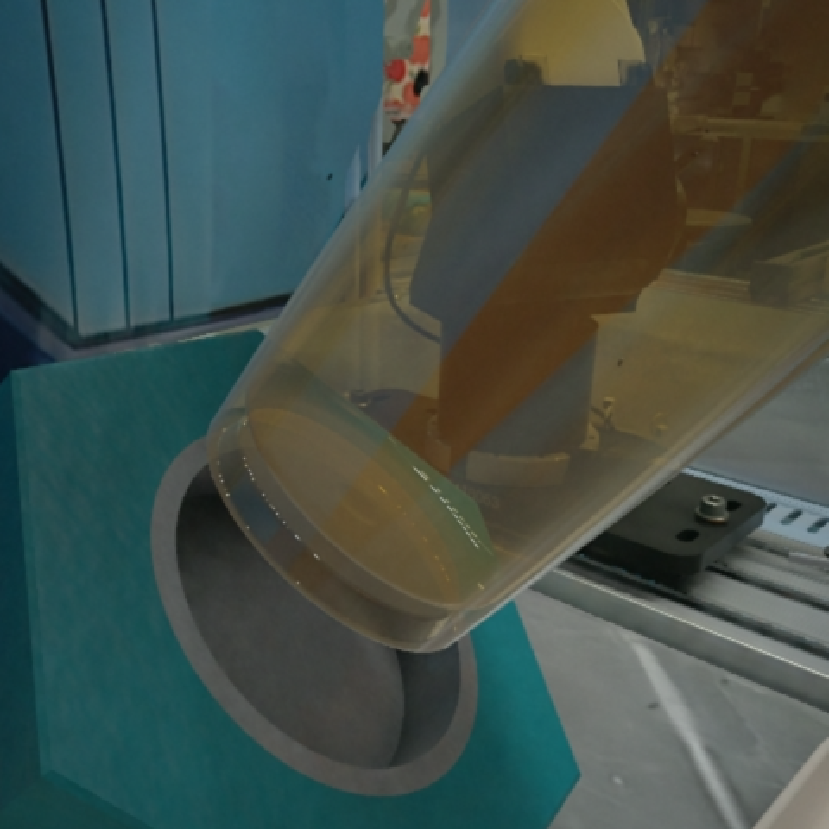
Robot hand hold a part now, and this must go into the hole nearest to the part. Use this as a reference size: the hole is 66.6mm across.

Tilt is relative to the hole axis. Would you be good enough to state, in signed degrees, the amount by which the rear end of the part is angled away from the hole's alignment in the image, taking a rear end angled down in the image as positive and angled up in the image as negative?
-7°
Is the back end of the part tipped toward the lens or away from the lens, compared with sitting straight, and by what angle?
Away from the lens, 11°
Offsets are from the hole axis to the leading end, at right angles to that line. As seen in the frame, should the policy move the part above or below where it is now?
Below
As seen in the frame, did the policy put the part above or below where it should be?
Above
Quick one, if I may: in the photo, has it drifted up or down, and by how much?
Up, 9 mm
